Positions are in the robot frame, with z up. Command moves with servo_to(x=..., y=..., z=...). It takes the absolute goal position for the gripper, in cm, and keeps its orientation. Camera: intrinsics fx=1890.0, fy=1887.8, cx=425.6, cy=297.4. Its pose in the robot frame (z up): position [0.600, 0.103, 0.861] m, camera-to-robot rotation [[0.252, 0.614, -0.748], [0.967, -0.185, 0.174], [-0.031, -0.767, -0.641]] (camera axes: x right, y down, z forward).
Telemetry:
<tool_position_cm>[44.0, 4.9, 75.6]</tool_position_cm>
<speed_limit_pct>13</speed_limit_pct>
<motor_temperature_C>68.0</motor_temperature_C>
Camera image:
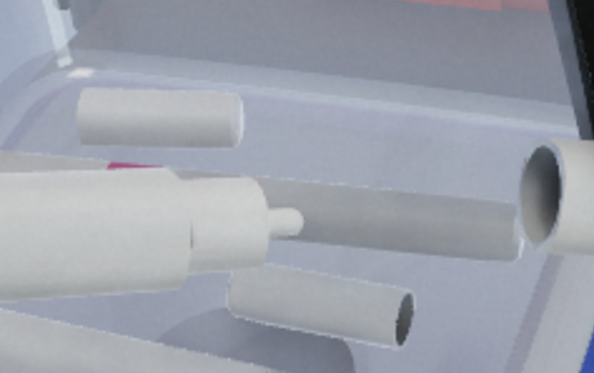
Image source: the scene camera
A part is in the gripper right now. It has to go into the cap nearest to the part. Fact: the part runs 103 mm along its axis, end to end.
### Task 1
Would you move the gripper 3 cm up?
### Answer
servo_to(x=44.0, y=4.9, z=78.6)

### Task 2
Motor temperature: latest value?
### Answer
68.0 C

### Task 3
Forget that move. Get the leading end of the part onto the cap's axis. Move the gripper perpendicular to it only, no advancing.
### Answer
servo_to(x=44.3, y=5.1, z=76.3)
